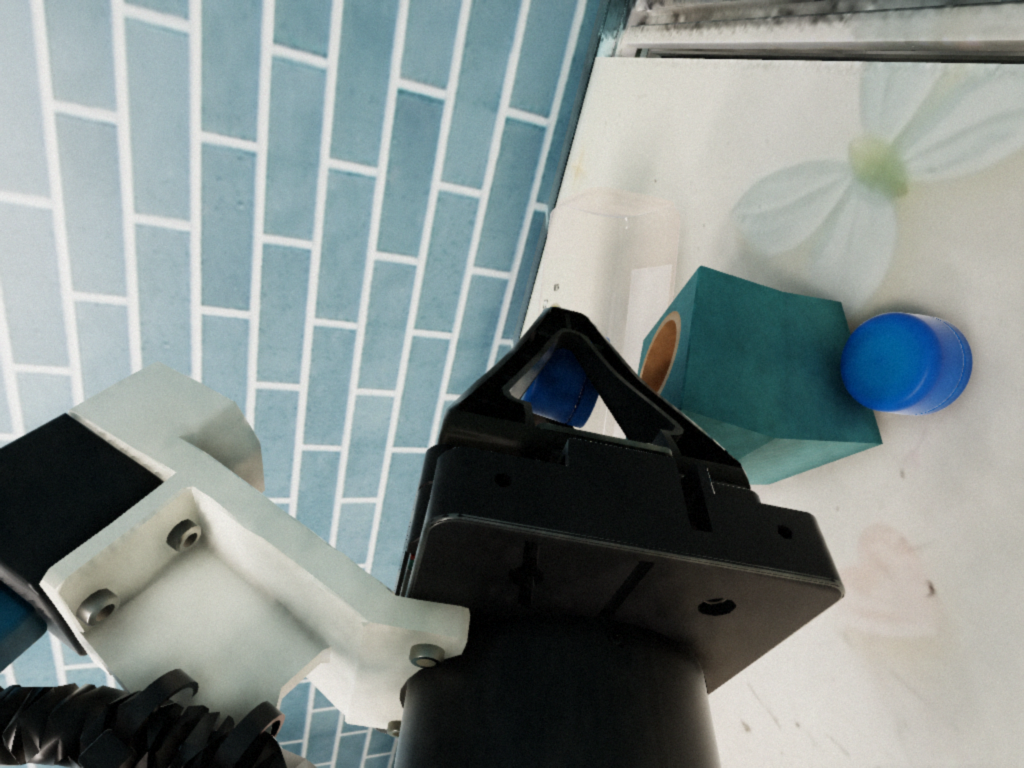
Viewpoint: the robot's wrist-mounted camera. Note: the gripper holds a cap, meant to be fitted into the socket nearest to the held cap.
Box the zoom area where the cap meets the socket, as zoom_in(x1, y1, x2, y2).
zoom_in(490, 230, 810, 550)
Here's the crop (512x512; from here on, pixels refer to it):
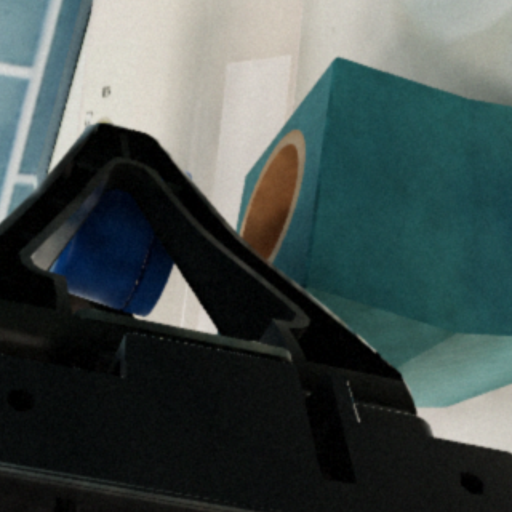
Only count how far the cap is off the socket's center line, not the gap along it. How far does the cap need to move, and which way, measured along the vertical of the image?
13 mm toward the top
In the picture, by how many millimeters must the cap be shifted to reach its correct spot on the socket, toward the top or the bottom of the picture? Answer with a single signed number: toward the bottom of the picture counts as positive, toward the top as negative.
-13 mm
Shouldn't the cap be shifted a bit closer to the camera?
No
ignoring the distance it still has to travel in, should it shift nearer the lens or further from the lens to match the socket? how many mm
further from the lens, 22 mm
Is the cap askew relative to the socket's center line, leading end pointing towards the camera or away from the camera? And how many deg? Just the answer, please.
0.0 degrees
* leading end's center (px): (166, 244)
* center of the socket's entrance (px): (267, 212)
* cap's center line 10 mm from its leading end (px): (118, 229)
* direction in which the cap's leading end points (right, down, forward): [0.96, 0.29, 0.03]
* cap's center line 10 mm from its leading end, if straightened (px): (118, 229)
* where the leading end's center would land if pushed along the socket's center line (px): (275, 278)
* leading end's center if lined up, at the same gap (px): (169, 181)
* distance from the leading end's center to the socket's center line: 25 mm
